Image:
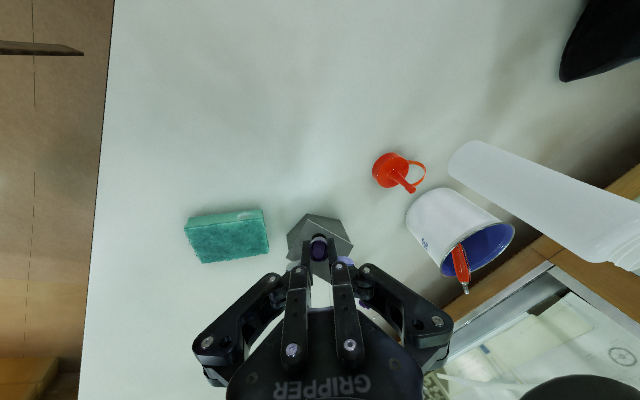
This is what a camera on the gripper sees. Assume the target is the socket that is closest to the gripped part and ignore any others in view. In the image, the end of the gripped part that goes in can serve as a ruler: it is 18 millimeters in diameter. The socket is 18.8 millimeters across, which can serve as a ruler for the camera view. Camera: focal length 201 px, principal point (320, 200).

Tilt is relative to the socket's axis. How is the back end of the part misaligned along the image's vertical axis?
Tilted down

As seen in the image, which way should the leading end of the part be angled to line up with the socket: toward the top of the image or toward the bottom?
bottom
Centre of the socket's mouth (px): (318, 241)
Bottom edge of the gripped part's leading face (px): (319, 252)
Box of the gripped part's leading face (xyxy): [311, 236, 327, 252]
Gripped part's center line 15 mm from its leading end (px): (318, 248)
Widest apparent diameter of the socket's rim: 17 px
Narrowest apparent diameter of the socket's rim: 16 px
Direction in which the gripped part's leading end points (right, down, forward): [0.04, -0.03, 1.00]
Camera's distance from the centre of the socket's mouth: 23.2 cm

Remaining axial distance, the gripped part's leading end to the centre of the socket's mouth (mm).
Hard to tell from nearly end-on: probably 14 to 39 mm. A look from the side would help.
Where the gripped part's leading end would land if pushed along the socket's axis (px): (320, 240)
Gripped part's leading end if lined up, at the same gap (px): (317, 245)
